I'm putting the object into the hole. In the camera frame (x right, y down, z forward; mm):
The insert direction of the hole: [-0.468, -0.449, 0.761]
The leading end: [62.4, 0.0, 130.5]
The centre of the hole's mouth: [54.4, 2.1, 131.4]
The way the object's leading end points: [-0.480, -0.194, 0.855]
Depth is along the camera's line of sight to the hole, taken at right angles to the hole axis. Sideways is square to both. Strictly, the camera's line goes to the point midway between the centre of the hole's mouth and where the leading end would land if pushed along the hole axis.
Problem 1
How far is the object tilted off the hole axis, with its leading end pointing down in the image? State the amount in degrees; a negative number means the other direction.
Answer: 14.0
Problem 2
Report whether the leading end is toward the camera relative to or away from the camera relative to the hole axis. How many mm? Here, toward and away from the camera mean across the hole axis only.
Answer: away, 4.8 mm
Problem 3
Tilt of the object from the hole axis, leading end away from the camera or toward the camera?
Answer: away
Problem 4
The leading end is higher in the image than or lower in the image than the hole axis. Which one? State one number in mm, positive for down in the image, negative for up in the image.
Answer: -5.8
